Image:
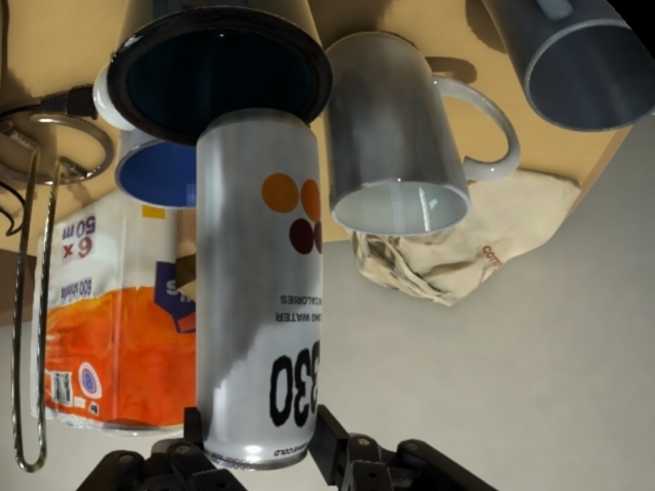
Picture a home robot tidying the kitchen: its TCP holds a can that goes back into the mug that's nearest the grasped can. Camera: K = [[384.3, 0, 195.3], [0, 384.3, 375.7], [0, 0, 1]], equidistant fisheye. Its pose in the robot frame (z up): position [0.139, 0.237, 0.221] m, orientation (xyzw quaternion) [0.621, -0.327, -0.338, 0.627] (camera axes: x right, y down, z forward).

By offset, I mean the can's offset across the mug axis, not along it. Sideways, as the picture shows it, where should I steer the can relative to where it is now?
Further left

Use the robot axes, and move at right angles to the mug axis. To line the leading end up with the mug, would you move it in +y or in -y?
+y

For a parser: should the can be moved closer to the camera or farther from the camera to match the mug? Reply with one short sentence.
It should be moved closer to the camera.

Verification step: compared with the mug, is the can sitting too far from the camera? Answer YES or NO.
YES

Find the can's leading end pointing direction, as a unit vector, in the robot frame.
[0.11, 0.10, -0.99]

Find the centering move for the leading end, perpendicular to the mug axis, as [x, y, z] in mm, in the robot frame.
[-4.8, 17.4, 0.0]

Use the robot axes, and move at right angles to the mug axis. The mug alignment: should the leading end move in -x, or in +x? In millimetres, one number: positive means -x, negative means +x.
5

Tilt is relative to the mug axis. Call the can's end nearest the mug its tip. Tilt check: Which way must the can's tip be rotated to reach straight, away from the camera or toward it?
The tip must be rotated 9° away from the camera.

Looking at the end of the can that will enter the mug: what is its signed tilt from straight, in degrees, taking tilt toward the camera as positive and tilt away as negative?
9°

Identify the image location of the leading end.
[256, 131]

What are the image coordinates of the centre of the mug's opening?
[218, 93]

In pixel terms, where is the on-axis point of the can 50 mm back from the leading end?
[261, 233]

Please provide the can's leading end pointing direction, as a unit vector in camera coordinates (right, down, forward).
[-0.01, -0.99, -0.16]

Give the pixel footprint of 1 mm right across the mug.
2.2

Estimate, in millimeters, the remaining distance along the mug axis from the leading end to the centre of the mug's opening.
18 mm

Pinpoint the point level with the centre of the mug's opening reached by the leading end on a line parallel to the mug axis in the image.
[254, 102]

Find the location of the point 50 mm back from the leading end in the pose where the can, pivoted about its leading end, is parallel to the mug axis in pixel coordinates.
[261, 228]

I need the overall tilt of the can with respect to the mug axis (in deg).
9 degrees
